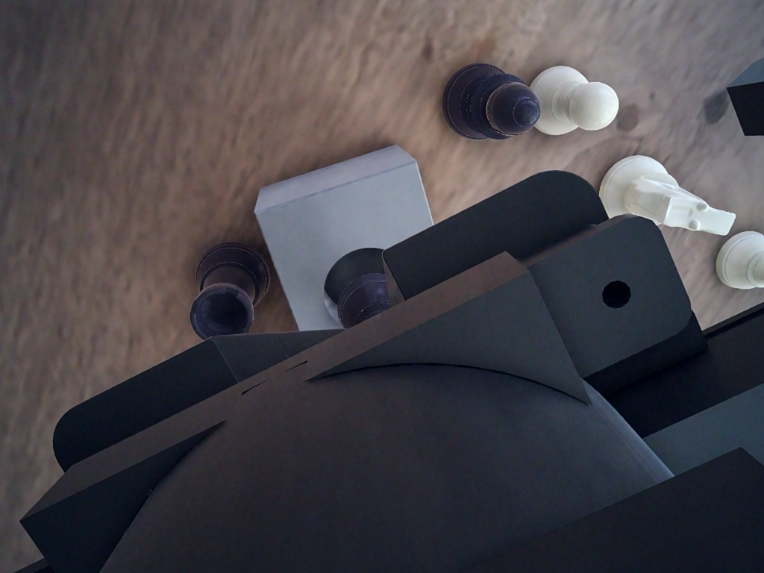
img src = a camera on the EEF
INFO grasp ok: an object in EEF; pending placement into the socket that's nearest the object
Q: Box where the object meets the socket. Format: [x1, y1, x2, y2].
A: [250, 190, 460, 400]
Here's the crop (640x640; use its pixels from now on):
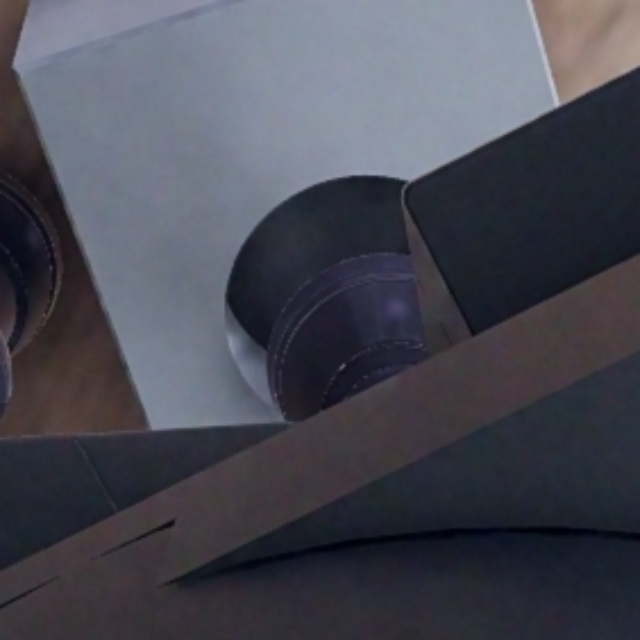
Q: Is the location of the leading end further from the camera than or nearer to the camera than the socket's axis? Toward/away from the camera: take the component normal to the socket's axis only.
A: further
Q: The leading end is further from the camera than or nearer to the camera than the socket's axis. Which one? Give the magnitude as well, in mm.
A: 4.0 mm further
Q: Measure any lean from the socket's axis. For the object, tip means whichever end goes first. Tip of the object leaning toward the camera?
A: Yes
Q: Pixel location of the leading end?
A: (381,361)
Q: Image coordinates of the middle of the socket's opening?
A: (362,308)
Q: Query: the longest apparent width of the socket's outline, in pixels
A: 276
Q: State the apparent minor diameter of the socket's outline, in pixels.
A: 258
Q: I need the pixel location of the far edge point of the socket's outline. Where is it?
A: (402,429)
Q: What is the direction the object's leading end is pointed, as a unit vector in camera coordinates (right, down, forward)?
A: [-0.13, -0.37, 0.92]
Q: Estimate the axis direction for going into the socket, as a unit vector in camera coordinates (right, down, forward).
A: [-0.12, -0.32, 0.94]
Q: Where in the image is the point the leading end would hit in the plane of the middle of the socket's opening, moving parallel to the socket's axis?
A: (377,348)
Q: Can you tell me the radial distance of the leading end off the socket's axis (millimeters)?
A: 4.0
